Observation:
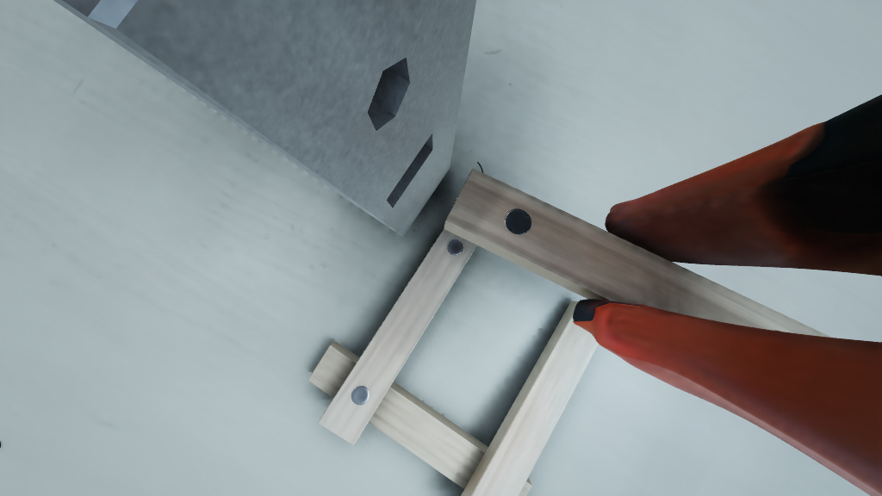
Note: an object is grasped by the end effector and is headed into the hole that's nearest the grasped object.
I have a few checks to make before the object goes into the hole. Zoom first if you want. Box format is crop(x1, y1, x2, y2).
crop(300, 60, 690, 450)
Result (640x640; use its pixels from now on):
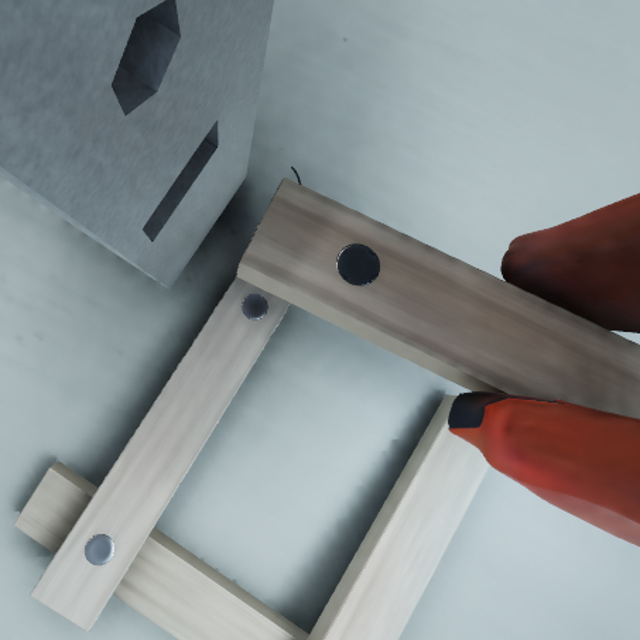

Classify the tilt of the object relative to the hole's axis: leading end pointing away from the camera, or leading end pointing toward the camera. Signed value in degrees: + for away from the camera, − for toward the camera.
1

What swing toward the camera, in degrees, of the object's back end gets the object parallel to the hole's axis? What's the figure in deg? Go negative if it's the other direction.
-1

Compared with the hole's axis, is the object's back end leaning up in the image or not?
yes

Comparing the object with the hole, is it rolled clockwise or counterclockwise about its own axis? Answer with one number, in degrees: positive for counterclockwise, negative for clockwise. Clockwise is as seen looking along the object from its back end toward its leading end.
-11

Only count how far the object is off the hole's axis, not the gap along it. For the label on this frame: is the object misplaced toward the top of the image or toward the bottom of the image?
Top

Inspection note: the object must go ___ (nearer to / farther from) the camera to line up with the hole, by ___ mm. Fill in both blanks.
Nearer to, 2.7 mm

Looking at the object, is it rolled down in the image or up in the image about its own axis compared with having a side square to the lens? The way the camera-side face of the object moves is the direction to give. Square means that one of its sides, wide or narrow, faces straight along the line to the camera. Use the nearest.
up

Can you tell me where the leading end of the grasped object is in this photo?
(259, 227)

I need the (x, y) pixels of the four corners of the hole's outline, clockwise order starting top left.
(217, 118), (218, 146), (152, 242), (141, 229)

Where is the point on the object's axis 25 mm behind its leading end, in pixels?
(387, 288)

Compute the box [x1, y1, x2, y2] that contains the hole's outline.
[141, 118, 218, 242]

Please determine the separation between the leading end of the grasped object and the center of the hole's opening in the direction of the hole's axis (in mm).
14.9

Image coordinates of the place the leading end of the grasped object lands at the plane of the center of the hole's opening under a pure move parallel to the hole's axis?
(189, 180)

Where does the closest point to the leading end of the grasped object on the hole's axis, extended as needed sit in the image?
(254, 232)
